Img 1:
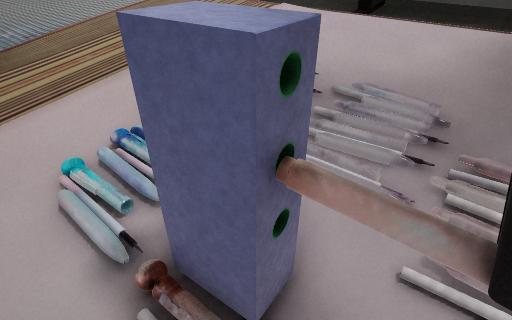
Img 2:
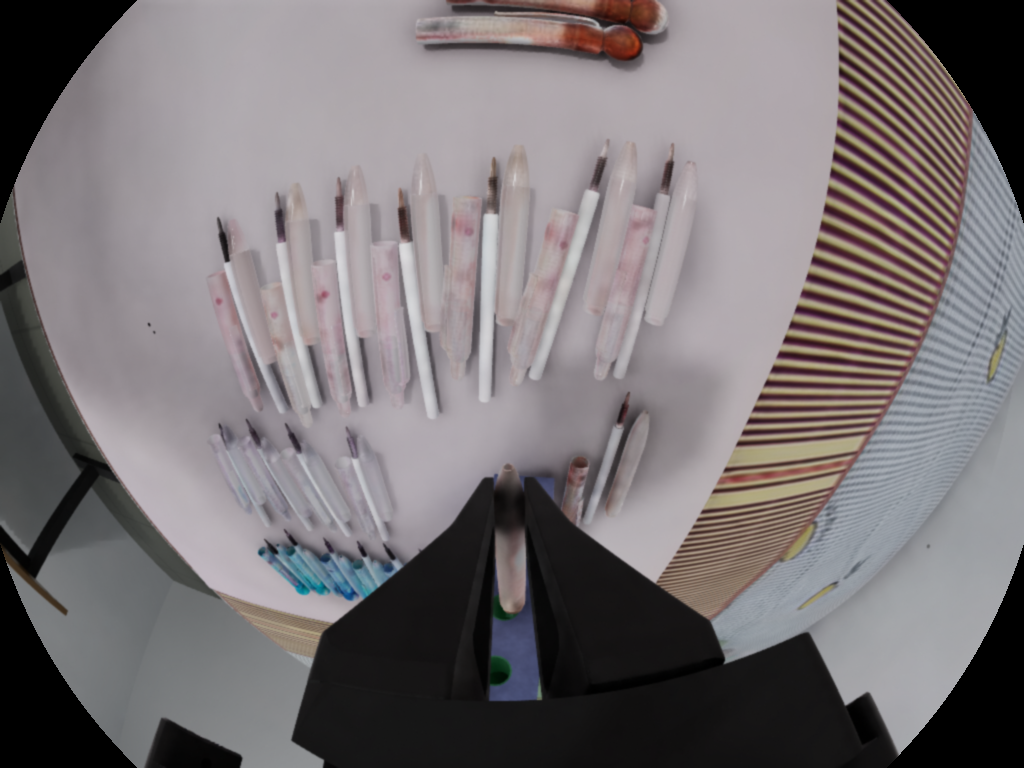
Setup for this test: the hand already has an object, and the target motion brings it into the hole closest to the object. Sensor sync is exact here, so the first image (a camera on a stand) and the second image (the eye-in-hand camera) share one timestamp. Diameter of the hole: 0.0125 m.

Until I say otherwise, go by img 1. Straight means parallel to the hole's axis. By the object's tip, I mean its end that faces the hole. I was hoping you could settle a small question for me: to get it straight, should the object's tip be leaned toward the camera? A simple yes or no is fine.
No
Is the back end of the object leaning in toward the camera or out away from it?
away
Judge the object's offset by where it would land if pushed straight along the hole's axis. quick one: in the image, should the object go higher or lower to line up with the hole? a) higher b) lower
a
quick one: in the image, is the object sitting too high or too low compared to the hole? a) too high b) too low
b
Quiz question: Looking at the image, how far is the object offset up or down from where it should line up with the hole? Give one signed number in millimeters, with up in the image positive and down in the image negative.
-2.7 mm
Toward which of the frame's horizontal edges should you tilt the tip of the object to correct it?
Toward the bottom edge
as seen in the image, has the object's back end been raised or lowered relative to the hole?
it's been lowered.
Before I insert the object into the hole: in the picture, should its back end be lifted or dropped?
Lifted
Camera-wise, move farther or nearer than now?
Farther
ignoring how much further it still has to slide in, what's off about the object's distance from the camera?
it's too close
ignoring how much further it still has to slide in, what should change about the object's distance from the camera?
make it farther
